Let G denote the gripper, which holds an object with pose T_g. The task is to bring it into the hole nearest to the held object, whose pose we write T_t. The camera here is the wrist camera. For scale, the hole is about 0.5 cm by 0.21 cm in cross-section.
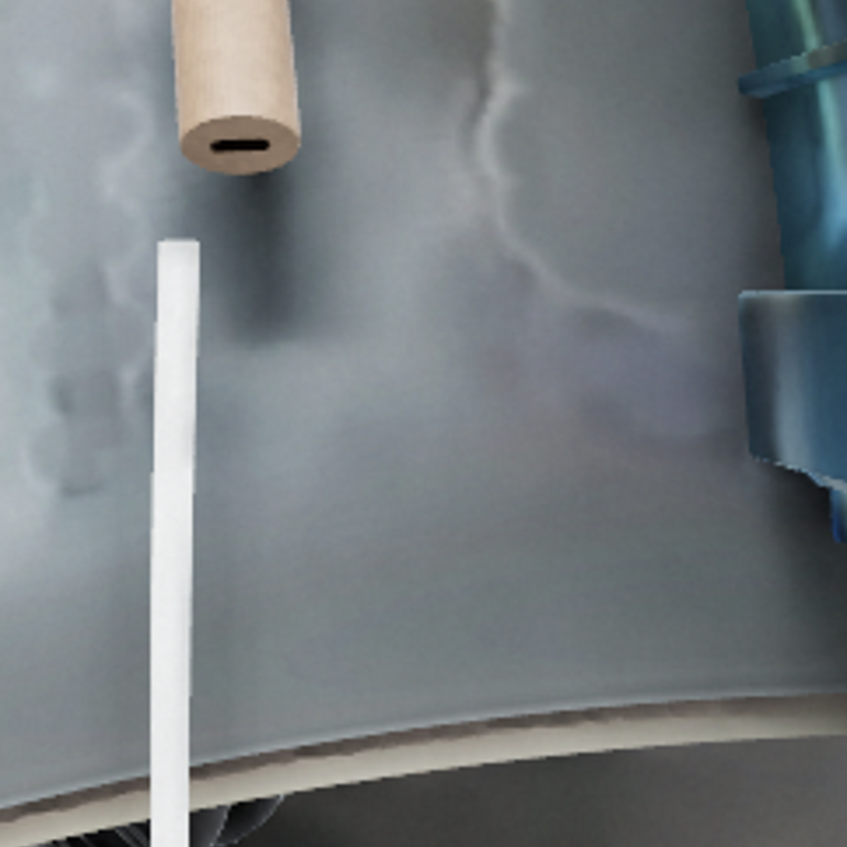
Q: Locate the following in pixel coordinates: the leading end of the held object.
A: (179, 241)

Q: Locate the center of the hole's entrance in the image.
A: (240, 145)

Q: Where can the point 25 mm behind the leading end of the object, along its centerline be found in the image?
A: (182, 493)

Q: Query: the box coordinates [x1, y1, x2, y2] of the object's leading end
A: [158, 239, 199, 243]

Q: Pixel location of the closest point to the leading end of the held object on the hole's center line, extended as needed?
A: (244, 216)

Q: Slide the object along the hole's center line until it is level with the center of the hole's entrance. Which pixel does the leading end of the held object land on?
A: (175, 172)

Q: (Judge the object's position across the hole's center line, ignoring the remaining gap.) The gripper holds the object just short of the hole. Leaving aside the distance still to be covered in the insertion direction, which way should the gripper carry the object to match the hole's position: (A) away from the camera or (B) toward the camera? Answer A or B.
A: B

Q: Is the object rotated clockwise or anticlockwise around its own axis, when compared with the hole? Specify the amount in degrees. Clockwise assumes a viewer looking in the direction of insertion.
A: Hard to tell from this view: somewhere between 5° clockwise and 30° anticlockwise. I'd look again from closer, or from another side.

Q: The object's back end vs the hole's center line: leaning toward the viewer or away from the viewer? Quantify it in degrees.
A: 16° away

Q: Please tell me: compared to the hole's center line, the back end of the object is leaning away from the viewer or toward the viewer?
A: away

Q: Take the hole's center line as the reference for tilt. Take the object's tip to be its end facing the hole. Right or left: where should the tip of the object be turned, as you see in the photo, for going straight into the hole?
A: left
